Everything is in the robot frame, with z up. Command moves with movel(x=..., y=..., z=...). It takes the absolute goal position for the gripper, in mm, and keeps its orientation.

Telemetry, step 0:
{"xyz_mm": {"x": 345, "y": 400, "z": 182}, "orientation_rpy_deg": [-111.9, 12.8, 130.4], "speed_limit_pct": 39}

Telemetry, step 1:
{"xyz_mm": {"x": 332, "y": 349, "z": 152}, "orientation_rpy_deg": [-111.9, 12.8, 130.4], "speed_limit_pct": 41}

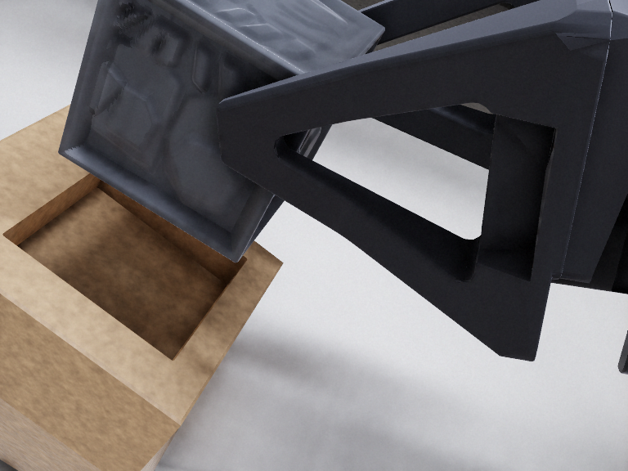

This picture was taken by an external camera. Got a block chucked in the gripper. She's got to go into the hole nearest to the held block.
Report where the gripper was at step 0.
{"x": 345, "y": 400, "z": 182}
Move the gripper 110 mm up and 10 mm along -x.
movel(x=322, y=349, z=262)
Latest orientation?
[-111.9, 12.8, 130.4]
